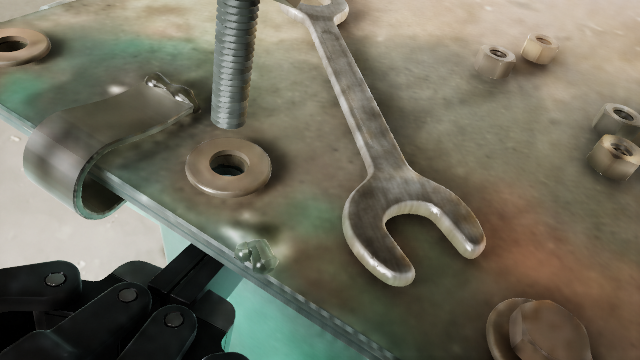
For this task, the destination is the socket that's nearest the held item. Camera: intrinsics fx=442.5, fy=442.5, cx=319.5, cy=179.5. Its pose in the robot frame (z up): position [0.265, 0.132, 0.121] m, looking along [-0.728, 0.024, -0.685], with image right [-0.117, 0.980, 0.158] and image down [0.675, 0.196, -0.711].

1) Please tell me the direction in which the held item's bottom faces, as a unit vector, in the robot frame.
[0.02, -0.05, -1.00]

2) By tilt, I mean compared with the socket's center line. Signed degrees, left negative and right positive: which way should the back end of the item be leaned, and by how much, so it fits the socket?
-3°

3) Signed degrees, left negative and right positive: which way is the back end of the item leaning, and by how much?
+3°

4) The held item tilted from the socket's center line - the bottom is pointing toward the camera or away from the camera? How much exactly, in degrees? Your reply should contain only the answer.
Toward, 1°

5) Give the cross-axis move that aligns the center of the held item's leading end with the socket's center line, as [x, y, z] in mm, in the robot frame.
[0.1, 0.6, 0.0]

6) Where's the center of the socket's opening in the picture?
(229, 162)

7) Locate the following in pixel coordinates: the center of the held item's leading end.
(228, 121)

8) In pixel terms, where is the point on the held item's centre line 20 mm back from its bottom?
(234, 51)

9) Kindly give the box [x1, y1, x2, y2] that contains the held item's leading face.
[210, 110, 245, 131]

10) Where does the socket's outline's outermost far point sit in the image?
(229, 149)

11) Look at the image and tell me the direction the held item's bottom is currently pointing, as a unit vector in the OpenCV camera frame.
[-0.21, 0.72, 0.67]

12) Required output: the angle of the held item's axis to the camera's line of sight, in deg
54°

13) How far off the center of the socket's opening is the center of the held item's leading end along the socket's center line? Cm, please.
1.45 cm

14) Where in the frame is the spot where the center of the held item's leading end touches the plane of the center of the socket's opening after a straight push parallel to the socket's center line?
(227, 162)

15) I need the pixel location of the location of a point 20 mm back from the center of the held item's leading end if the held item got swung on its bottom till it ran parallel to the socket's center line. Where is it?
(229, 51)
